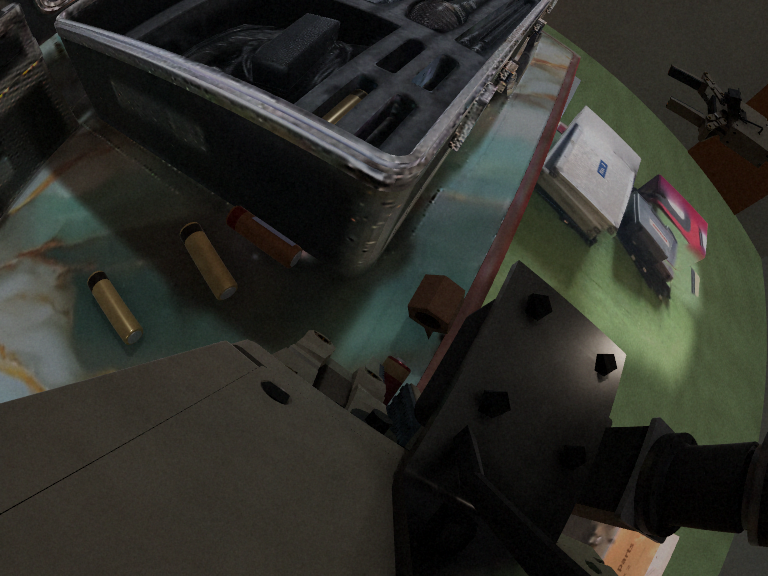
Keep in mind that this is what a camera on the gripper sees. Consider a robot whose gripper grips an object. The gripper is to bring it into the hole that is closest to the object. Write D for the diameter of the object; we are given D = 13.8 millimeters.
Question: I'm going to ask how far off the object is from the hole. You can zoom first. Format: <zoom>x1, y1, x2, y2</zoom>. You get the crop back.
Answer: <zoom>360, 270, 490, 400</zoom>
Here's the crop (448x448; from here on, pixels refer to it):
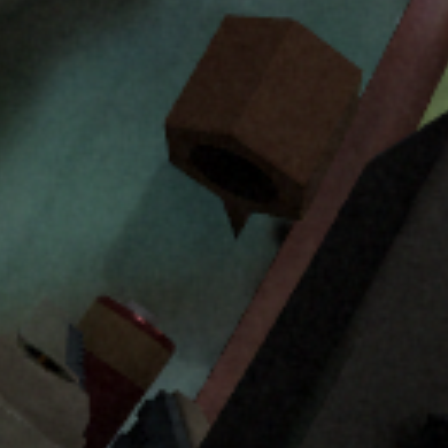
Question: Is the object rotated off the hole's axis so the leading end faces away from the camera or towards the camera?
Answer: Towards
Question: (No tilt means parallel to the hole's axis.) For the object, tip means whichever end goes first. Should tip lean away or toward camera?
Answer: away
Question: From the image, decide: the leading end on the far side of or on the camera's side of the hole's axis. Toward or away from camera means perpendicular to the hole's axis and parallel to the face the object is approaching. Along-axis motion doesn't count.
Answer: Far side
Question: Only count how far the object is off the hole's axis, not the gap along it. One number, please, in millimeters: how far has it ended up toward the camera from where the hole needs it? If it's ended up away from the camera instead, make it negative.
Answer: -3.6 mm
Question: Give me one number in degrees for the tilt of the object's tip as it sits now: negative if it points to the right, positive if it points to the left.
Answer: -5.5°
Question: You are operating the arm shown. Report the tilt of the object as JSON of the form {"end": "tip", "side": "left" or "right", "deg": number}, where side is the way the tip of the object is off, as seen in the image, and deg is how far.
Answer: {"end": "tip", "side": "right", "deg": 5.5}
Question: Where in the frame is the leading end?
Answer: [144, 310]
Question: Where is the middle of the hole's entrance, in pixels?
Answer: [233, 174]
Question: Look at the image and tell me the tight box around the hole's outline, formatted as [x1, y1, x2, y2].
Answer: [189, 144, 278, 202]
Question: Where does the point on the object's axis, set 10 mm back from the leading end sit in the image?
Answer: [104, 366]
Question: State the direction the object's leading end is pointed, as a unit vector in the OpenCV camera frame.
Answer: [0.58, -0.79, 0.22]
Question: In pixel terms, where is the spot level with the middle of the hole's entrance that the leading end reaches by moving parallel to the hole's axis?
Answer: [220, 176]
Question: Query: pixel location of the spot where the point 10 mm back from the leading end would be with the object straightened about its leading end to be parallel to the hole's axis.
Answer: [111, 369]
